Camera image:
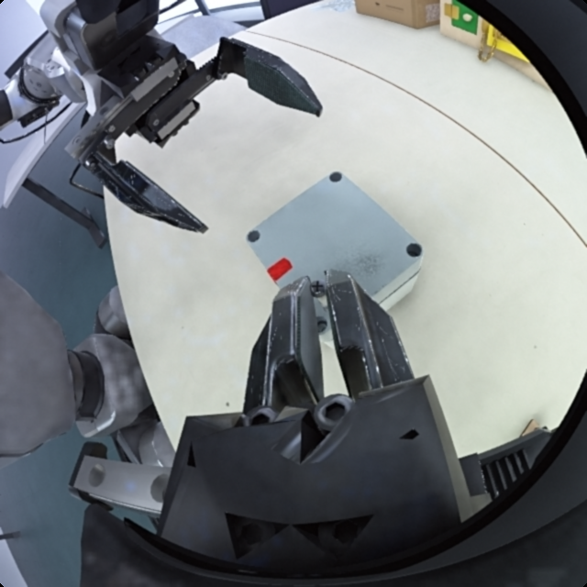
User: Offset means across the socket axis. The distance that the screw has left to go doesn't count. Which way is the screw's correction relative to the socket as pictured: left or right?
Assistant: Left

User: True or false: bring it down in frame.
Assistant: True

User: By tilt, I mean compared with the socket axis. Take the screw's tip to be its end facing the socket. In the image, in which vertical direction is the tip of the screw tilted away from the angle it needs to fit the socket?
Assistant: Down

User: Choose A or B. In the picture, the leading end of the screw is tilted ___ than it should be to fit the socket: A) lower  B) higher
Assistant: A

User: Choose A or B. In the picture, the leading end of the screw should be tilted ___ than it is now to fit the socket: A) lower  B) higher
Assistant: B
